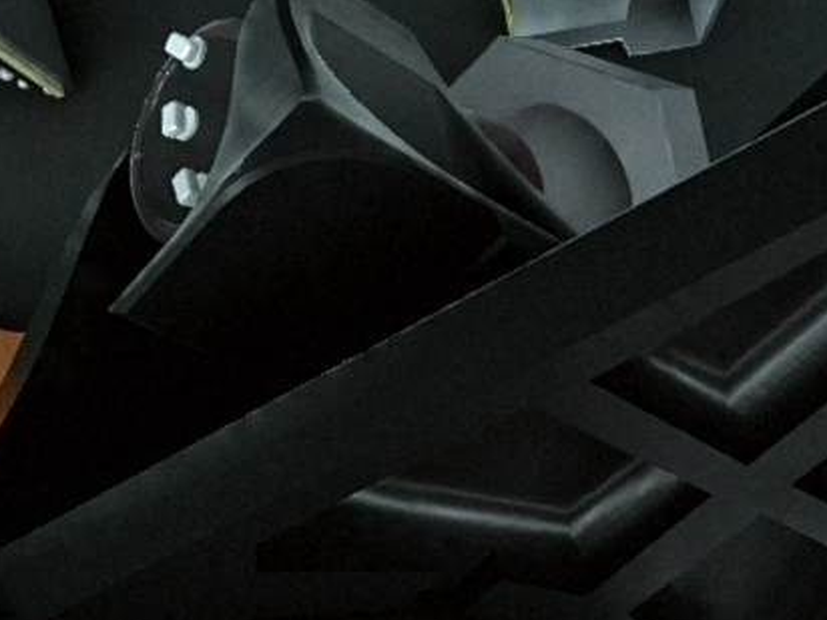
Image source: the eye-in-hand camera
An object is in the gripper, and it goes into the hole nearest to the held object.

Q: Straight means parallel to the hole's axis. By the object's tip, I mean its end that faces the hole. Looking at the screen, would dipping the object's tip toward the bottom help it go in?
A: No

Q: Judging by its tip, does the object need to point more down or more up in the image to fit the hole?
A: up

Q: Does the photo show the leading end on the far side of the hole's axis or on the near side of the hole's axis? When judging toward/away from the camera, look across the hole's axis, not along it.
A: far side

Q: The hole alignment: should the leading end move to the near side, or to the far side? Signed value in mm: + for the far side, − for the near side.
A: -3.2

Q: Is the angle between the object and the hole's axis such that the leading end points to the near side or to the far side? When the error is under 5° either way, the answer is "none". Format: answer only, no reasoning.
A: near side

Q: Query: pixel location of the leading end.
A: [471, 217]

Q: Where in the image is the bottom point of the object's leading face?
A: [467, 314]

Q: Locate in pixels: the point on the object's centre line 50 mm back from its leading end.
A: [197, 128]

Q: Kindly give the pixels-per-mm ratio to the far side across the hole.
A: 5.9

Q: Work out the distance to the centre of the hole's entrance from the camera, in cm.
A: 20.0 cm

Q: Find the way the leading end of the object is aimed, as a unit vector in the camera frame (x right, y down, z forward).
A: [0.67, 0.30, 0.68]

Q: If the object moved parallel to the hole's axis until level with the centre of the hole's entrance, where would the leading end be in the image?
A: [511, 210]

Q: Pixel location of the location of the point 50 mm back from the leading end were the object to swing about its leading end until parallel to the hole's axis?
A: [261, 252]
